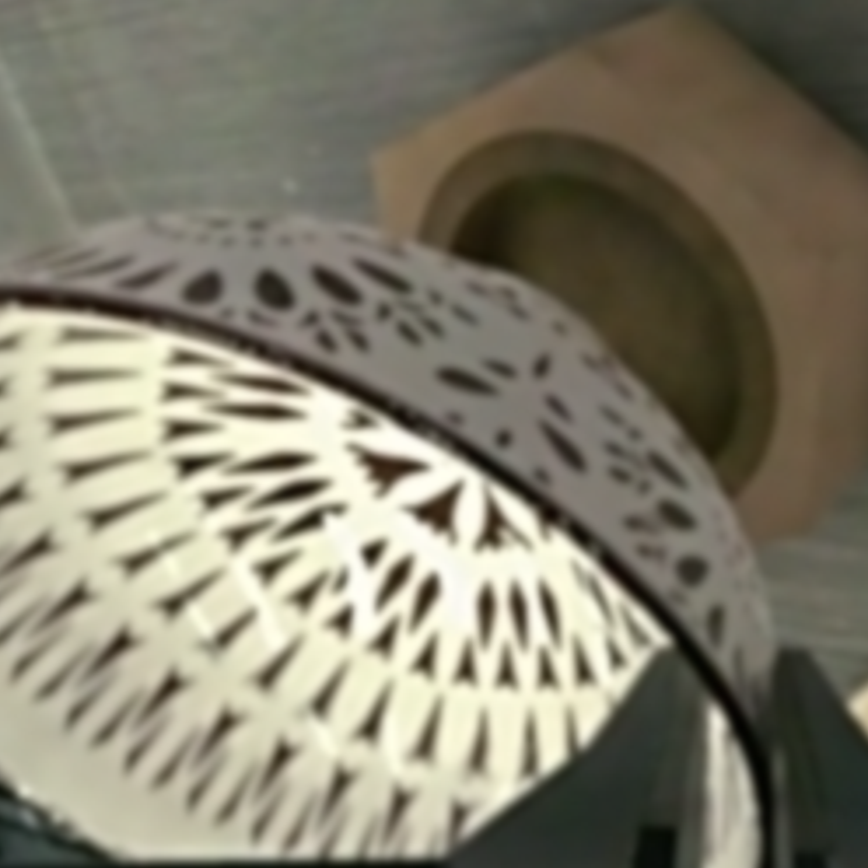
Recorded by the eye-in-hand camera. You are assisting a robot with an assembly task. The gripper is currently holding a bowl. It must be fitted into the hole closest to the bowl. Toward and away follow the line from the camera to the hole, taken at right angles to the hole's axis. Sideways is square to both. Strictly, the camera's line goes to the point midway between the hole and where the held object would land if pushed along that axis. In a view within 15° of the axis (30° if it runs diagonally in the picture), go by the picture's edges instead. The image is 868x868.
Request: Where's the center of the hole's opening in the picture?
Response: (585, 344)
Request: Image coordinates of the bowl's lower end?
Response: (491, 398)
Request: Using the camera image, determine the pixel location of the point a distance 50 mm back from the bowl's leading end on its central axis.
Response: (320, 659)
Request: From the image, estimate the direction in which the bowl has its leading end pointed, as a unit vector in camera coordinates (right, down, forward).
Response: [0.25, -0.66, 0.71]
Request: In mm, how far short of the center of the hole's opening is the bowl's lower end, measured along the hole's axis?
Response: 19.3 mm
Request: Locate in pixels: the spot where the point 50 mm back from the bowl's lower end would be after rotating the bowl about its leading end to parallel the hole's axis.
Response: (227, 586)
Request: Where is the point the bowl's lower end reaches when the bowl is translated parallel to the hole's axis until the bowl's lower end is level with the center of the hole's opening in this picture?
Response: (565, 345)
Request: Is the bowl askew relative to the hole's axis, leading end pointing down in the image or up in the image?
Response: Up
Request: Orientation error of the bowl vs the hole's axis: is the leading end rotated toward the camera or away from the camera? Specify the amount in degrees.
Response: Away, 3.1°
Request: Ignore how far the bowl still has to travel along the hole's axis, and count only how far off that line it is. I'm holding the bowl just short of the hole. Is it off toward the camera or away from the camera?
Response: It's off away from the camera.
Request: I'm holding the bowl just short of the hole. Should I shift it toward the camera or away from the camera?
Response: I should shift it toward the camera.
